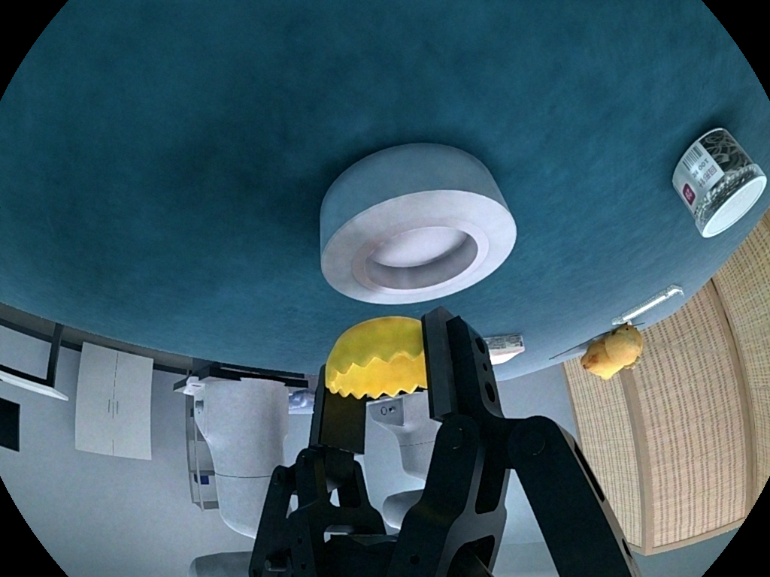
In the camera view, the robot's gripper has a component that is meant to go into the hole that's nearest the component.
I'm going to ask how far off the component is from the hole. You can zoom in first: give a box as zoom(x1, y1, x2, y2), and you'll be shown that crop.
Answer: zoom(130, 140, 500, 510)
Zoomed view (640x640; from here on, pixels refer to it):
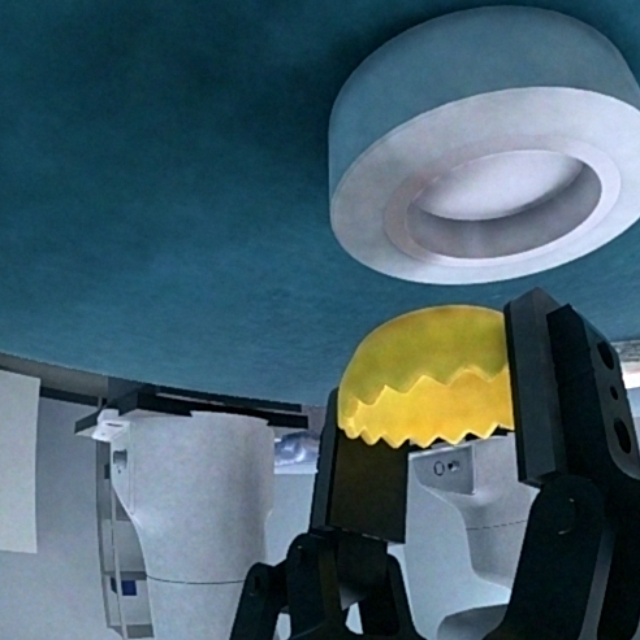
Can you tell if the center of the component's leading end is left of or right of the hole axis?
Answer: Left
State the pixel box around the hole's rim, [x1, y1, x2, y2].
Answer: [404, 150, 601, 259]
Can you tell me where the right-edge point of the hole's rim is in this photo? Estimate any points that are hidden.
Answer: (601, 196)
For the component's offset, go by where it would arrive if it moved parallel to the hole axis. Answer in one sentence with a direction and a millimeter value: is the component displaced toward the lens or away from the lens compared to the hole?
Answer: It is displaced 8.0 mm away from the lens.
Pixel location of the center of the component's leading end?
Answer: (438, 334)
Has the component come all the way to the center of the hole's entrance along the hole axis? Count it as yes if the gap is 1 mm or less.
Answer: No
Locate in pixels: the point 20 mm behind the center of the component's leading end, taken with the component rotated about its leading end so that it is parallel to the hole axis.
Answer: (450, 420)
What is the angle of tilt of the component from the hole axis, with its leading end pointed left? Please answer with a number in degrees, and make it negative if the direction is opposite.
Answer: 1
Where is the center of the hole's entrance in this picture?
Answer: (505, 213)
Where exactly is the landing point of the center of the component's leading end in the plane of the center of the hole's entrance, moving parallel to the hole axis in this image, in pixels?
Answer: (425, 244)
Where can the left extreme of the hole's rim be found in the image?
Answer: (406, 231)
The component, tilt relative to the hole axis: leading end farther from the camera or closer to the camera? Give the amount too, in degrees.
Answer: Farther, 8°
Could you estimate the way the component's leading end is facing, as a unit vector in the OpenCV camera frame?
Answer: [-0.14, -0.81, 0.56]
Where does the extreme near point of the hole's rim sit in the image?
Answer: (502, 152)
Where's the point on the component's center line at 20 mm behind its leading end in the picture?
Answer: (451, 417)
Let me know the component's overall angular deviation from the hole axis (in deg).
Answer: 8°
